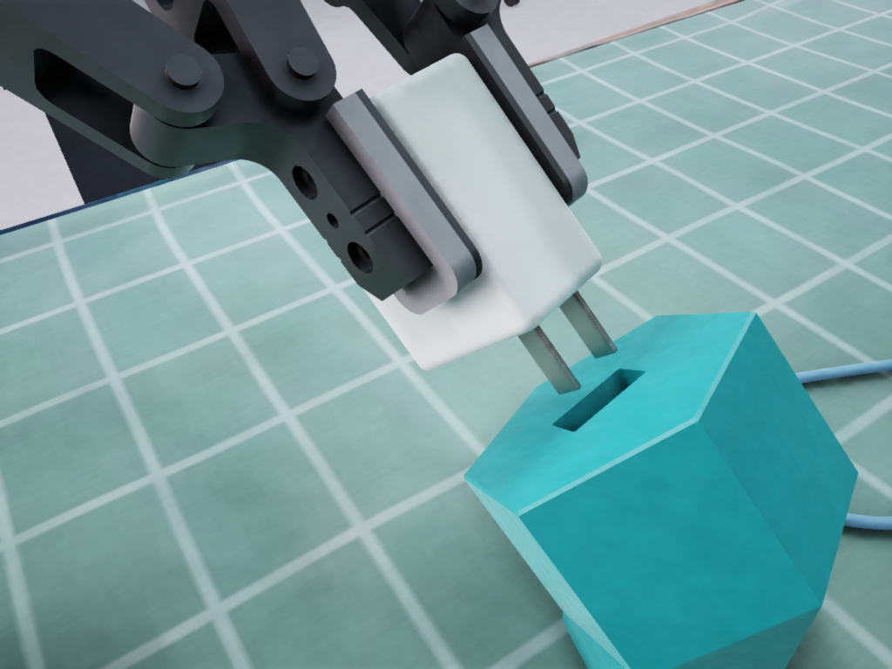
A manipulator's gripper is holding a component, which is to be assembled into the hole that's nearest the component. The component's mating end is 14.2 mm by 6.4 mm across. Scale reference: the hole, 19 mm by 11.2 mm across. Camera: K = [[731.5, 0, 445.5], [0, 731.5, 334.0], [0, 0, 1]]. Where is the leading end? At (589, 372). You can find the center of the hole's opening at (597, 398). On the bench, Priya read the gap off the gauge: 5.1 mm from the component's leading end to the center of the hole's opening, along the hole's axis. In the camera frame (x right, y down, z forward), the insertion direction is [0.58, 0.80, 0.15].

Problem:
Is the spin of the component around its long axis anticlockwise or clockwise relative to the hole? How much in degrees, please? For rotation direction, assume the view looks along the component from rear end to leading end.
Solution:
19 deg anticlockwise
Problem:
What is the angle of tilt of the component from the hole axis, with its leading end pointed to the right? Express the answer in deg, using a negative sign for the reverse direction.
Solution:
0
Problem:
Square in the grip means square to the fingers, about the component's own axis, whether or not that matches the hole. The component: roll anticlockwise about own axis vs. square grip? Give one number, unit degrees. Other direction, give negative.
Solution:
+1
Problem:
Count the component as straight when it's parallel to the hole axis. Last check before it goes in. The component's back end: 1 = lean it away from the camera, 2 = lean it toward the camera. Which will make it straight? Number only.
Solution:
2
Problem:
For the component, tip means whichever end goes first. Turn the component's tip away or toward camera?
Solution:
away
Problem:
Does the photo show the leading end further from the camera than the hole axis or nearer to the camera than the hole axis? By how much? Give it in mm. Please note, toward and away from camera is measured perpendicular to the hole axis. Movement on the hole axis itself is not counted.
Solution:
1 mm further
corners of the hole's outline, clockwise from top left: (551, 425), (619, 368), (646, 371), (574, 432)
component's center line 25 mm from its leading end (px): (517, 270)
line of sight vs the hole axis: 70 deg
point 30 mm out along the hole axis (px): (512, 276)
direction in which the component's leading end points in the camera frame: [0.58, 0.81, 0.11]
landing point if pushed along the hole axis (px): (603, 393)
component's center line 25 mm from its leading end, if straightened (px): (518, 270)
